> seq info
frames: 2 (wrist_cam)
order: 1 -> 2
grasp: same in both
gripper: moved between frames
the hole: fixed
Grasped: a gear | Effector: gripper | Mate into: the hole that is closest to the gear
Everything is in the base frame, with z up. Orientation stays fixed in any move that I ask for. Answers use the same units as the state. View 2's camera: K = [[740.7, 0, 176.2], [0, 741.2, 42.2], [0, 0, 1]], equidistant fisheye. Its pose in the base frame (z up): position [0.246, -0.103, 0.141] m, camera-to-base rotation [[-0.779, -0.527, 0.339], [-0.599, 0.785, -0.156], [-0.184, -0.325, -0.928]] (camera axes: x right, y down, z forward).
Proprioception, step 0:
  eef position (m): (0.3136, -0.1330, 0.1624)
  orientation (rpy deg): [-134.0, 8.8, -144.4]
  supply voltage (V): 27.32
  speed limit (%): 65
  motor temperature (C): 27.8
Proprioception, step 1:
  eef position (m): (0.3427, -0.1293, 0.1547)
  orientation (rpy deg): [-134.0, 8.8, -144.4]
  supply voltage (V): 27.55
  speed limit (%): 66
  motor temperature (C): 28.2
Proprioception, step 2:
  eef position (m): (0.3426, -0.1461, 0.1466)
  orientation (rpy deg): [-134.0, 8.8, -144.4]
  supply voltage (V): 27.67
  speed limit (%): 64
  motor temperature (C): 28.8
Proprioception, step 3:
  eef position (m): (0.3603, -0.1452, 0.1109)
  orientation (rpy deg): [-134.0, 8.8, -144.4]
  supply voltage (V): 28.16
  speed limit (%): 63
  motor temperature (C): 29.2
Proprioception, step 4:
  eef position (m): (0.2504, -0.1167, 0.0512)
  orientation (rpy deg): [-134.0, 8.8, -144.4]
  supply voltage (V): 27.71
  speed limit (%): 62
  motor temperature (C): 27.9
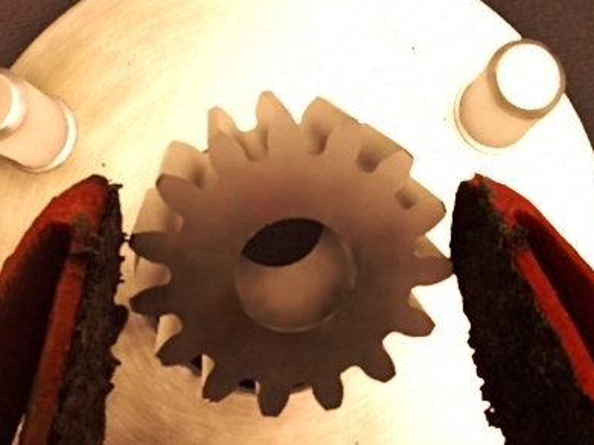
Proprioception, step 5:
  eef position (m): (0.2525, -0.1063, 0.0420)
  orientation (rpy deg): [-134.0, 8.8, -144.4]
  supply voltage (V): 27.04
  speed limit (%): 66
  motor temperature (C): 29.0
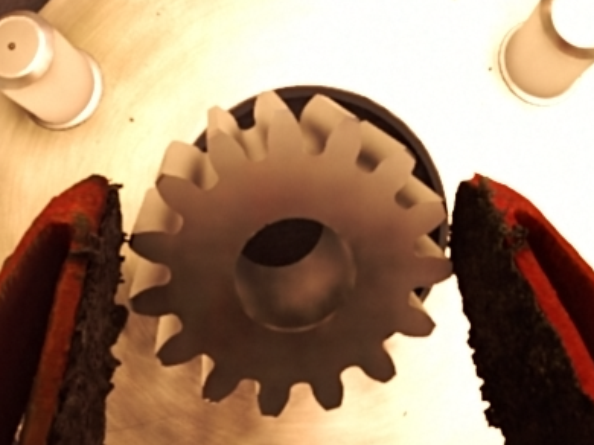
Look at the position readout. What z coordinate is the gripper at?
0.0420 m
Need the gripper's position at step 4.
(0.2504, -0.1167, 0.0512)
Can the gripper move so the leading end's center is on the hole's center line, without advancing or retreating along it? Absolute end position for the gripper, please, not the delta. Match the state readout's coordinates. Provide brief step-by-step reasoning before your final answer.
Now at (0.2525, -0.1063, 0.0420)
Move by (-0.0030, -0.0037, 0.0000)
x: 0.2525 - 0.0030 = 0.2495
y: -0.1063 - 0.0037 = -0.1100
z: 0.0420 + 0.0000 = 0.0420
Answer: (0.2495, -0.1100, 0.0420)
